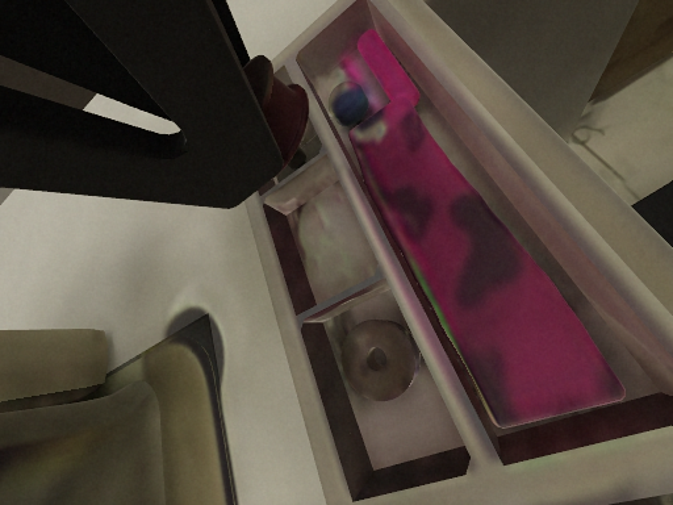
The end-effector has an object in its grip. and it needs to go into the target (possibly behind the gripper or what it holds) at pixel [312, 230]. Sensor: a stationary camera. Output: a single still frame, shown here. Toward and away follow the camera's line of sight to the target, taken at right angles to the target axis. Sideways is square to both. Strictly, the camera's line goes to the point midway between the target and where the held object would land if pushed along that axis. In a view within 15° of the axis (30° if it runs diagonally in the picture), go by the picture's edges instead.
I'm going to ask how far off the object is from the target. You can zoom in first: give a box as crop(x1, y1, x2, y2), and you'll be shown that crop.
crop(180, 0, 570, 390)
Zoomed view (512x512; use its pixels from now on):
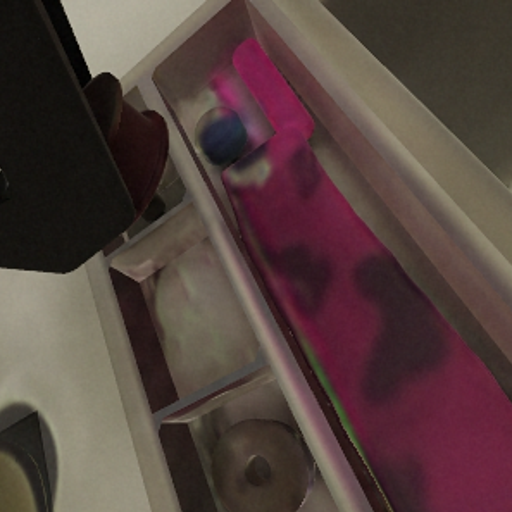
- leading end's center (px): (125, 177)
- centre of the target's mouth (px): (173, 302)
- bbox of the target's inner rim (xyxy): [105, 201, 265, 414]
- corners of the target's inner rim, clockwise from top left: (105, 263), (192, 201), (265, 355), (151, 414)
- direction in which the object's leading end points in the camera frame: [0.68, 0.21, 0.71]
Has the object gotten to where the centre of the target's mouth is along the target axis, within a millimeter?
no
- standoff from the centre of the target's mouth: 31 mm
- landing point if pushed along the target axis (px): (209, 257)
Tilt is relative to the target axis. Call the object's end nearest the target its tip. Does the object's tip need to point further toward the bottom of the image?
Yes
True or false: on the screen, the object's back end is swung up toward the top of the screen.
False
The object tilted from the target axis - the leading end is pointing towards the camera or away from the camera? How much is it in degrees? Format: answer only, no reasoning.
towards, 13°
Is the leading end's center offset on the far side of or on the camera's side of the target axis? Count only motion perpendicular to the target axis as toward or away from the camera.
camera's side
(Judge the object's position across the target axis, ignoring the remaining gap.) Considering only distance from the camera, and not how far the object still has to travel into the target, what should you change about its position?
Move it farther from the camera
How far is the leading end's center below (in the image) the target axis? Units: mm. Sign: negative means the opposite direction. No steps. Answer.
-14
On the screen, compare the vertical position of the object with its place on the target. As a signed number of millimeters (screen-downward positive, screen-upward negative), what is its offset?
-14 mm
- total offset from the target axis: 14 mm
